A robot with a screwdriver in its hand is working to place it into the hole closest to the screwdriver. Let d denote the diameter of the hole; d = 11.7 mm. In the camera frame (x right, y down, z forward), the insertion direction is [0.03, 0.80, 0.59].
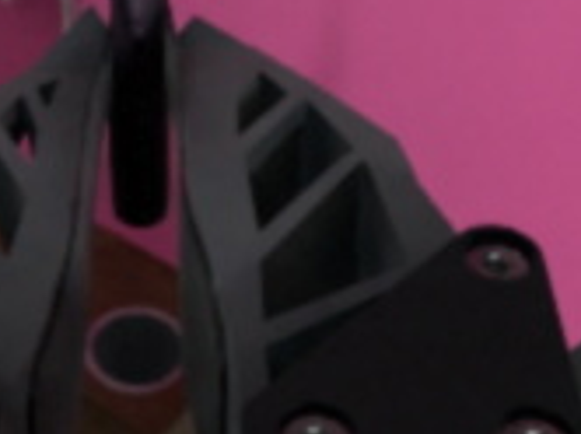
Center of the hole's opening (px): (137, 348)
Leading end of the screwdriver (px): (141, 212)
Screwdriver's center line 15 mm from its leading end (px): (138, 113)
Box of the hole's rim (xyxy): [91, 313, 182, 385]
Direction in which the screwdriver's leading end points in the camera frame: [0.05, 0.85, 0.52]
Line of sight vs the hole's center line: 40.6°
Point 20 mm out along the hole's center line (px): (136, 240)
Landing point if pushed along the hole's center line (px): (142, 339)
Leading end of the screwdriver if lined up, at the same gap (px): (136, 221)

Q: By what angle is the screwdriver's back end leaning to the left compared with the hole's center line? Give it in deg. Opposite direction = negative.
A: 1.0

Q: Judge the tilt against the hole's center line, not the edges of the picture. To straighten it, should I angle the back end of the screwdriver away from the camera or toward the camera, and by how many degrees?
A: Toward the camera, 5.2 degrees

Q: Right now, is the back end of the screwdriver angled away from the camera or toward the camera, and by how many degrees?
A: Away from the camera, 5.2 degrees
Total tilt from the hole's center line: 5.3°
